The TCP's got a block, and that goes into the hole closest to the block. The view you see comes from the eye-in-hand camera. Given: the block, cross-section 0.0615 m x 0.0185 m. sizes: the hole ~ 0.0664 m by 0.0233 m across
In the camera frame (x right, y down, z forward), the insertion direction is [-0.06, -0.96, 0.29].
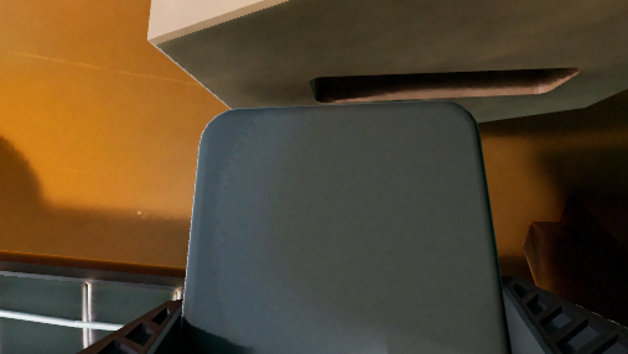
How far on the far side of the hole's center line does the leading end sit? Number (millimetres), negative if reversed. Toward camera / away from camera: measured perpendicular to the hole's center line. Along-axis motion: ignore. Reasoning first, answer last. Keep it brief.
Leading end at [342, 112], hole at [441, 86]
Gap along the axis ≈ 6.7 mm
Pushed straight in, it lands at [341, 86]
Its miss has a component of 7.4 px towards the camera
Scale that way ≈ 1.12 px/mm
Offset = 7.4 / 1.12 = 6.6 mm
So: -6.6
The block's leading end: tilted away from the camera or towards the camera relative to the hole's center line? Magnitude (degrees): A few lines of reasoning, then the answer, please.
If it were straight, the block would be seen about 77° from end-on
It's seen about 73° from end-on
Its rear end leans 77 - 73 = 4° towards the camera, so its leading end points away from the camera
So: away, 4°
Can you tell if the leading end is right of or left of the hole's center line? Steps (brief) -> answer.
Leading end at [342, 112], hole at [441, 86]
Gap along the axis ≈ 6.7 mm
Pushed straight in, it lands at [341, 86]
Its miss has a component of 99.6 px left
Scale that way ≈ 3.96 px/mm
Offset = 99.6 / 3.96 = 25.2 mm
So: left
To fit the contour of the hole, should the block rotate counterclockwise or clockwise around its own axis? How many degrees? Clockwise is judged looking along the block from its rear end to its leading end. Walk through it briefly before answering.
Across its leading end, its midline runs from [227, 117] to [454, 108]
Matched to the hole, that would run from [226, 117] to [454, 108]
So it's rolled about 1° counterclockwise
So: clockwise, 1°
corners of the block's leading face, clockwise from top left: [214, 106], [462, 96], [447, 118], [237, 127]
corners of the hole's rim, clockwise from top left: [307, 77], [589, 66], [545, 93], [316, 103]
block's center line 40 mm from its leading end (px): [347, 297]
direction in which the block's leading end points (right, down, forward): [-0.05, -0.93, 0.36]
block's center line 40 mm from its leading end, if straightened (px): [348, 295]
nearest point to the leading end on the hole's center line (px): [444, 111]
